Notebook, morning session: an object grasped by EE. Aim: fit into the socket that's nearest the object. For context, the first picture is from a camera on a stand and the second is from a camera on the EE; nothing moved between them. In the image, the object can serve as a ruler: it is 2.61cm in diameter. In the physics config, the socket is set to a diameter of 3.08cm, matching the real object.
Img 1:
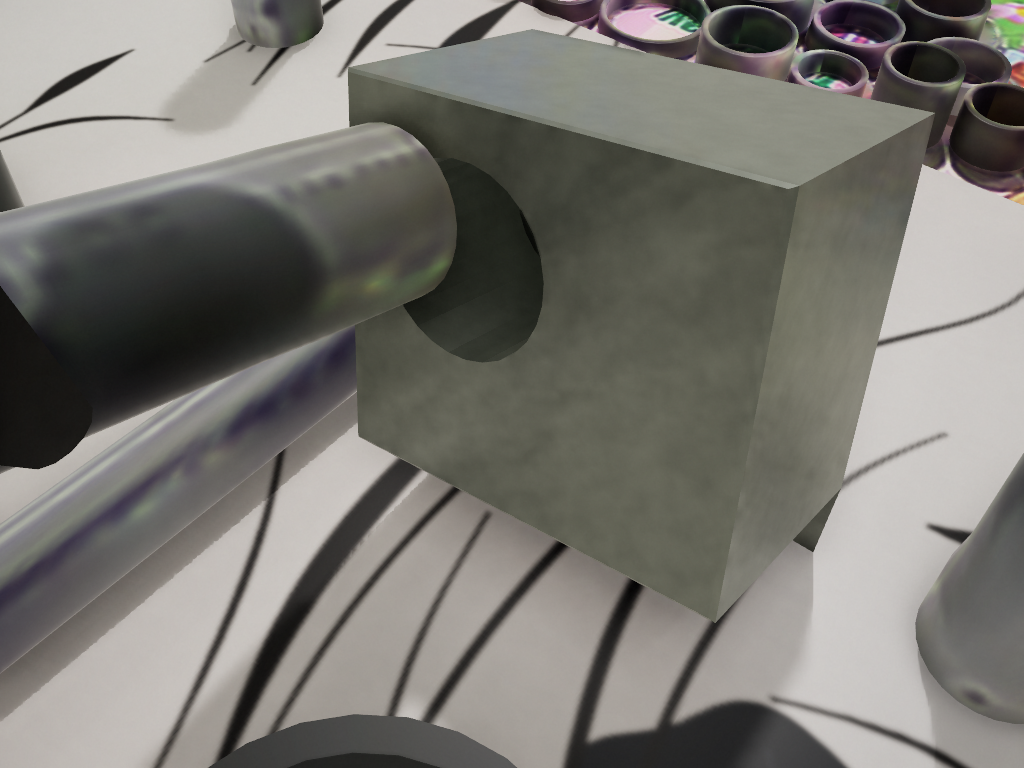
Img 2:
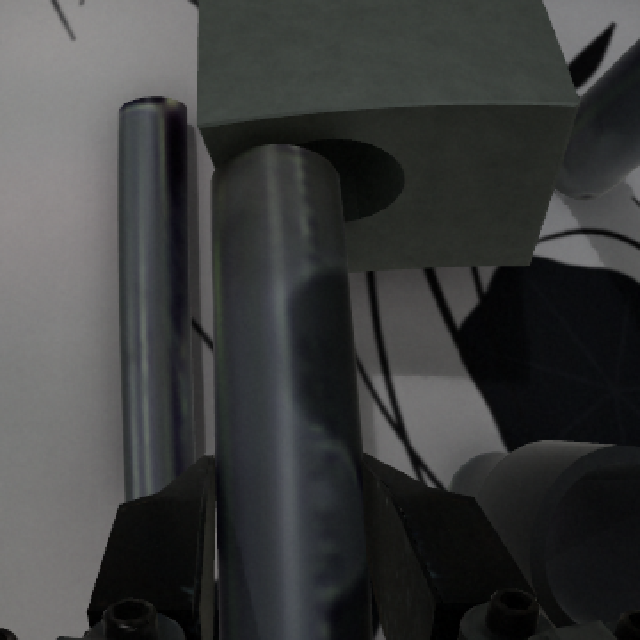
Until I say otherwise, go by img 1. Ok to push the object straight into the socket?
No. Move the object 11 mm toward the bottom of the picture and 7 mm to the near side. Then guide it straight in.
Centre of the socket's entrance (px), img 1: (459,263)
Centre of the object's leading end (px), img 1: (390,212)
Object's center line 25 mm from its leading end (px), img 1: (257,256)
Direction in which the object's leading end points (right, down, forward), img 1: [0.61, -0.35, 0.71]
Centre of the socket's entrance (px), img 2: (331,184)
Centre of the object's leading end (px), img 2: (274,184)
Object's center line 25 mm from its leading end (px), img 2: (280,286)
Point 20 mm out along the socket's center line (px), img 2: (338,263)
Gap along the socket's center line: 3 mm
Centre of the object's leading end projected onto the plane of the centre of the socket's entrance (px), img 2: (274,174)
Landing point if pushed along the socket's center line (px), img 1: (403,207)
